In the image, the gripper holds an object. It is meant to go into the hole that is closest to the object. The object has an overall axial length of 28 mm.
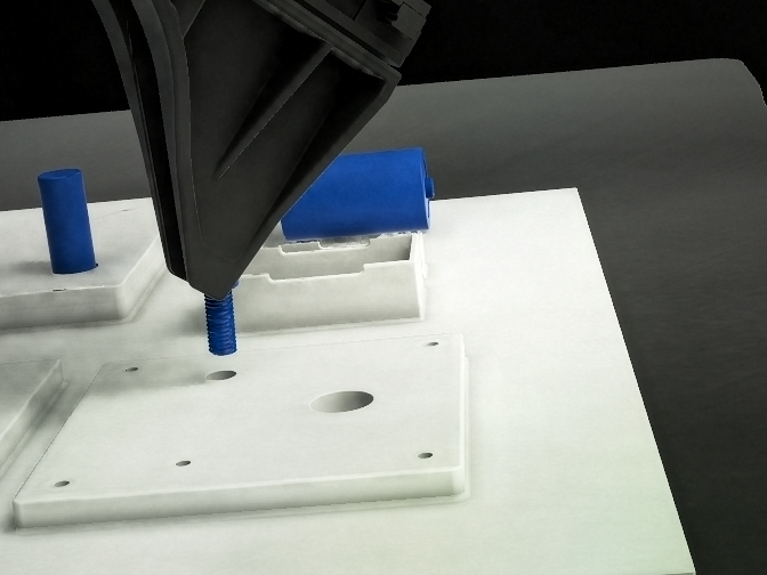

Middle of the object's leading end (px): [222, 350]
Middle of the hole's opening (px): [220, 375]
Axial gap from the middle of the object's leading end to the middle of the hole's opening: 8.8 mm
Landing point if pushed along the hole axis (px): [226, 379]
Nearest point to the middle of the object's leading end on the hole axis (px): [216, 346]

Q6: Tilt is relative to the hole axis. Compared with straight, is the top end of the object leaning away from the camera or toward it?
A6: Toward

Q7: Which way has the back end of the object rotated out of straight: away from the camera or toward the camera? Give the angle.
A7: Toward the camera, 7°

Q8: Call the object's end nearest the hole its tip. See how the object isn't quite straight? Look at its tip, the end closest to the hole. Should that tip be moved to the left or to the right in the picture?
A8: Right

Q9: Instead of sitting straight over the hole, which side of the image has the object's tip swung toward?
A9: Left

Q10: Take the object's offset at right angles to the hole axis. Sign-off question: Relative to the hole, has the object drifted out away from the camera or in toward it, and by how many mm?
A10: In toward the camera, 5.1 mm

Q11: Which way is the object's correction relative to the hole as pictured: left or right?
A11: Left
